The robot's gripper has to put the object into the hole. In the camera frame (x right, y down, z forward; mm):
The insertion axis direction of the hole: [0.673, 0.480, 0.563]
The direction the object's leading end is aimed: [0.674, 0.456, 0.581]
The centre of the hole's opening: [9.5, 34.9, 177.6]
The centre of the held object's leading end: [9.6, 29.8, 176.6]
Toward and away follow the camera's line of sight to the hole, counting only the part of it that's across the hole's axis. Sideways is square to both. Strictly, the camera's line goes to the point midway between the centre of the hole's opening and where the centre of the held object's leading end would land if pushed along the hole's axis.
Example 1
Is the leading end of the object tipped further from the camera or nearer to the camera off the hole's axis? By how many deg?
Further, 1°

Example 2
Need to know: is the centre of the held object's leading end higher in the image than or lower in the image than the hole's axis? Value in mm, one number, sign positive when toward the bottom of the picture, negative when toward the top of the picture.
-4.3

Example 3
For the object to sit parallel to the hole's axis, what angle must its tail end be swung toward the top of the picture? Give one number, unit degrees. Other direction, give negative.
1
